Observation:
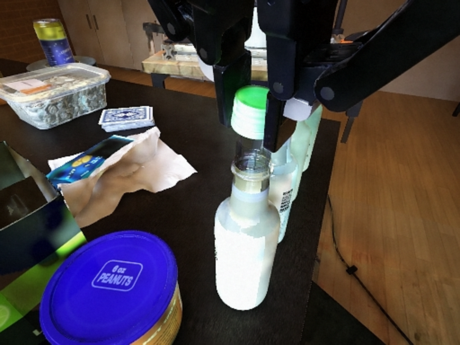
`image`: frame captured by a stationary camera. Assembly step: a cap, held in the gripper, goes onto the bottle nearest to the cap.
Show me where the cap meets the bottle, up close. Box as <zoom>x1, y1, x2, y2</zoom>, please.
<zoom>210, 90, 310, 190</zoom>
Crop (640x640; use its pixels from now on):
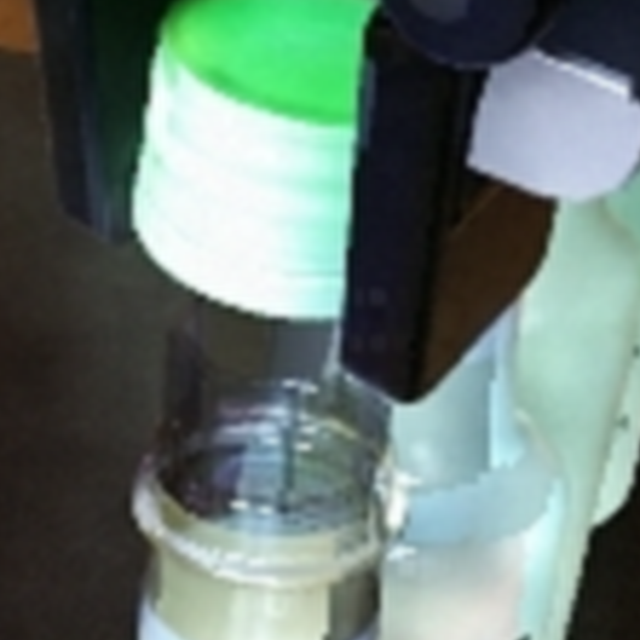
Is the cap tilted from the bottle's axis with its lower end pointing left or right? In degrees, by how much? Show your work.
Lower end at [280, 230]
10 mm back along its center line: [302, 127]
If it were straight, that would be at [289, 121]
The difference has a component of 13.7 px right
At about 12.22 px/mm, that's 13.7 / 12.22 = 1.1 mm
Its tail end leans asin(1.1 / 10) = 6° that way, so its lower end points left
So: 6 degrees left
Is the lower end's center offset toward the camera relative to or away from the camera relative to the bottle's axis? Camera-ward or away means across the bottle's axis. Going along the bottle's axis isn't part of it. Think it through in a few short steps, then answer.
Lower end at [280, 230], bottle at [284, 329]
Gap along the axis ≈ 7.4 mm
Pushed straight on, it lands at [274, 305]
Its miss has a component of 22.6 px away from the camera
Scale that way ≈ 5.81 px/mm
Offset = 22.6 / 5.81 = 3.9 mm
So: Away
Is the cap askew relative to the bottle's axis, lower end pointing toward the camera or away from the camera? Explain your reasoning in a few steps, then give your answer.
Lower end at [280, 230]
10 mm back along its center line: [302, 127]
If it were straight, that would be at [289, 121]
The difference has a component of 4.6 px toward the camera
At about 5.08 px/mm, that's 4.6 / 5.08 = 0.9 mm
Its tail end leans asin(0.9 / 10) = 5° that way, so its lower end points away from the camera
So: Away
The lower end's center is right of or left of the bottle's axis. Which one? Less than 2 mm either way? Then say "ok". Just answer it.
ok
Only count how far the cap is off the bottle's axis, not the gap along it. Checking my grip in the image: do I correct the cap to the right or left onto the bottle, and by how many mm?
Right, 1.1 mm
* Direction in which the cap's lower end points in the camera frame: [-0.12, 0.71, 0.69]
